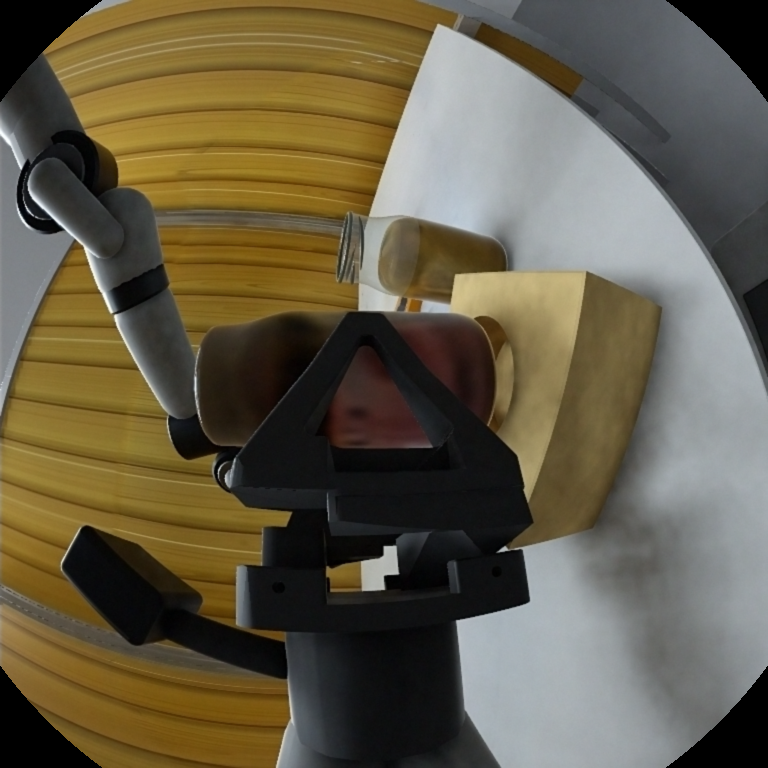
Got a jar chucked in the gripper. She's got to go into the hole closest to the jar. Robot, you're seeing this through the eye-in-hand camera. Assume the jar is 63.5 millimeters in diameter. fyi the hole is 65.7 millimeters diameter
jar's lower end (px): (469, 379)
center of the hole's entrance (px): (474, 380)
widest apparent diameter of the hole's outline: 130 px
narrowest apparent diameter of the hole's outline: 66 px
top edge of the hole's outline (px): (479, 316)
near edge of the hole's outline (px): (513, 383)
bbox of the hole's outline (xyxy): [446, 316, 513, 445]
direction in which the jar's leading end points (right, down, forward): [0.98, -0.02, 0.19]
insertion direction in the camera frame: [0.97, 0.07, 0.25]
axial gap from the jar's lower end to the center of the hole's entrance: 5.5 mm
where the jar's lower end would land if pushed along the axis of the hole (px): (479, 380)
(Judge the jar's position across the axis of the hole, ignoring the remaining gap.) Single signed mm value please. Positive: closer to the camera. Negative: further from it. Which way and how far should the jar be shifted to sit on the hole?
-4.8
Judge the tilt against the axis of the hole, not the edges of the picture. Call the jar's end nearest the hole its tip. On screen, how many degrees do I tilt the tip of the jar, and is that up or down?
6°, down
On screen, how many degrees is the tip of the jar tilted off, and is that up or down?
6°, up
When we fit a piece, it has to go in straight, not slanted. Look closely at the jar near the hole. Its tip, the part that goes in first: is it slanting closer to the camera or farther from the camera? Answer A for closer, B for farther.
A
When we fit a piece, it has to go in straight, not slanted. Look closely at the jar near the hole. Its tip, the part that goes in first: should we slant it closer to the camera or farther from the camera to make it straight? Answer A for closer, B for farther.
B
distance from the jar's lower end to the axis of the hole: 4.8 mm
